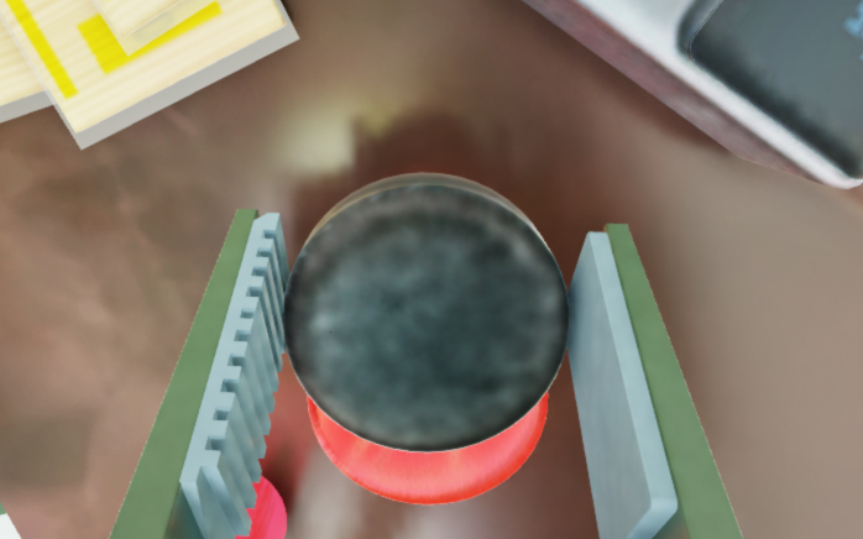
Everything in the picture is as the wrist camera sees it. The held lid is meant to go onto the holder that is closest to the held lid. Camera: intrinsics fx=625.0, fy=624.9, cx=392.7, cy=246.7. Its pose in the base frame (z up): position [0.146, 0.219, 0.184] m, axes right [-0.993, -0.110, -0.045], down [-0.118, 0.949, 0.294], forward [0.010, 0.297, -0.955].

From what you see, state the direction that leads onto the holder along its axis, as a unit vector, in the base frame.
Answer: [0.00, 0.00, -1.00]
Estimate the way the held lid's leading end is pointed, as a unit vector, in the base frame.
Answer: [0.01, 0.02, -1.00]
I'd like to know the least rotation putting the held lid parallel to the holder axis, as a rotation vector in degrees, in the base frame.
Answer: [-1, 0, 0]
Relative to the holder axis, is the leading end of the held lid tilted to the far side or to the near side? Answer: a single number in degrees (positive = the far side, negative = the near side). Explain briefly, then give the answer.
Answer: If it were straight, the held lid would be seen about 22° from end-on
It's seen about 21° from end-on
Its back end leans 22 - 21 = 1° to the near side, so its leading end points to the far side
Answer: 1
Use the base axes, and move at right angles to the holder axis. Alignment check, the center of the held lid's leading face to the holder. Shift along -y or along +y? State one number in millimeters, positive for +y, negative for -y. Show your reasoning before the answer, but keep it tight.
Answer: Move right ≈ 0.3 mm, along [-0.99, -0.13, 0.00]
Move to the far side ≈ 23.2 mm, along [-0.13, 0.99, 0.00]
y: 0.3 × -0.13 + 23.2 × 0.99 = 22.9 mm
Answer: 22.9
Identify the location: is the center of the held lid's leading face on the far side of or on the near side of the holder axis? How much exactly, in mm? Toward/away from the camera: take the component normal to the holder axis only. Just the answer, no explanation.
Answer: Near side, 23.2 mm
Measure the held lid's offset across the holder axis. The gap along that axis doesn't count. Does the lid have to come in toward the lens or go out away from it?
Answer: out
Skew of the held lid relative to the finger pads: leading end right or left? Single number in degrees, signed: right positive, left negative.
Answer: 0
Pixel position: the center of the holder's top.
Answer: (426, 405)
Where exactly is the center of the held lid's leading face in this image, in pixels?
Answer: (424, 304)
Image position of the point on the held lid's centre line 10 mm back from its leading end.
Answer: (424, 324)
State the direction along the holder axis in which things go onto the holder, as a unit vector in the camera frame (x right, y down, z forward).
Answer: [0.04, -0.29, 0.95]
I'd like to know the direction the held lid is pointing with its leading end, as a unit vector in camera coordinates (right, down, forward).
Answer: [0.04, -0.28, 0.96]
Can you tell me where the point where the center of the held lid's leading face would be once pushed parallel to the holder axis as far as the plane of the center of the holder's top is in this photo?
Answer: (424, 302)
